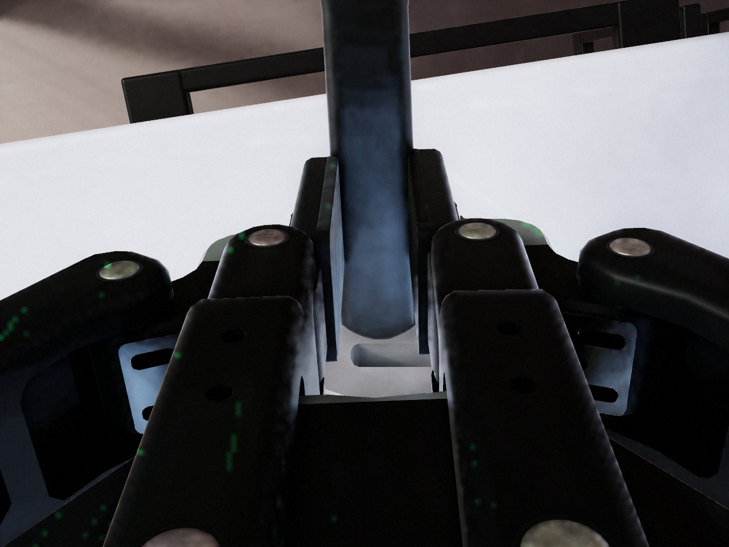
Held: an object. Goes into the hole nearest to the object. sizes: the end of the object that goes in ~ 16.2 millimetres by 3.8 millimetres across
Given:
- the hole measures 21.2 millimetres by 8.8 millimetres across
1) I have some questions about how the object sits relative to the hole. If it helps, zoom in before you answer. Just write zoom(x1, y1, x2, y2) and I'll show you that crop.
zoom(190, 60, 560, 430)
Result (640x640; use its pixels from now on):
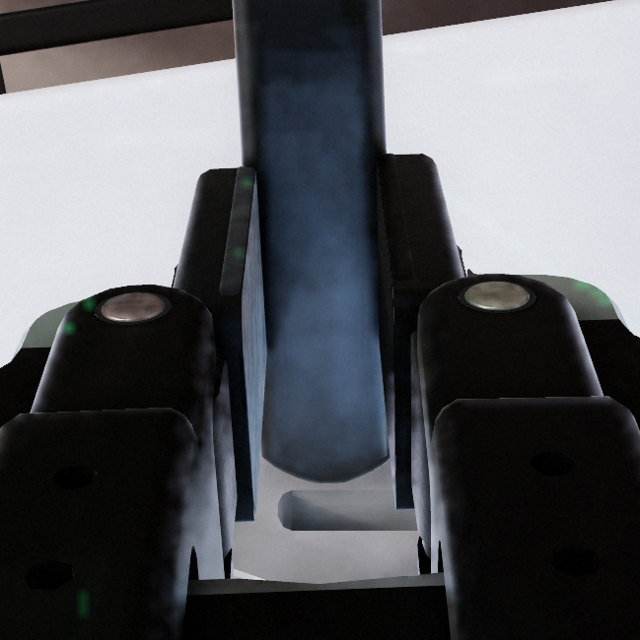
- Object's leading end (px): (329, 479)
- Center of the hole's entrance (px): (365, 509)
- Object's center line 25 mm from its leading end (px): (321, 291)
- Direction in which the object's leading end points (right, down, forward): [0.05, 0.87, 0.48]
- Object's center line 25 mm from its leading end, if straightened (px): (333, 289)
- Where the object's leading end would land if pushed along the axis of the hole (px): (328, 507)
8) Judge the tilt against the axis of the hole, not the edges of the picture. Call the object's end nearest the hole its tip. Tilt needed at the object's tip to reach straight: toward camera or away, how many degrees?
Toward, 2°
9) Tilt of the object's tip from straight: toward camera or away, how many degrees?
Away, 2°
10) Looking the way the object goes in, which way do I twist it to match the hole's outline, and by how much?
Counterclockwise, 3°
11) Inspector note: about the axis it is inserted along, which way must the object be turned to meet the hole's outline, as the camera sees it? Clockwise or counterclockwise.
counterclockwise
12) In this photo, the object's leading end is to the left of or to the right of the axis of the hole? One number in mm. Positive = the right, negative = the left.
-4.5
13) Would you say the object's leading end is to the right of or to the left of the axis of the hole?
Left
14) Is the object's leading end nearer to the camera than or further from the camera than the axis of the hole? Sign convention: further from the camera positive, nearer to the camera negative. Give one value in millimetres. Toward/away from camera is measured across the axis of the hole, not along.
0.2
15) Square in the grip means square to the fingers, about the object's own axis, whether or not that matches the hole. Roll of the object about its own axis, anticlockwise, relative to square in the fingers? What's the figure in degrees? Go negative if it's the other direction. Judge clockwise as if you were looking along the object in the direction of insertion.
-2
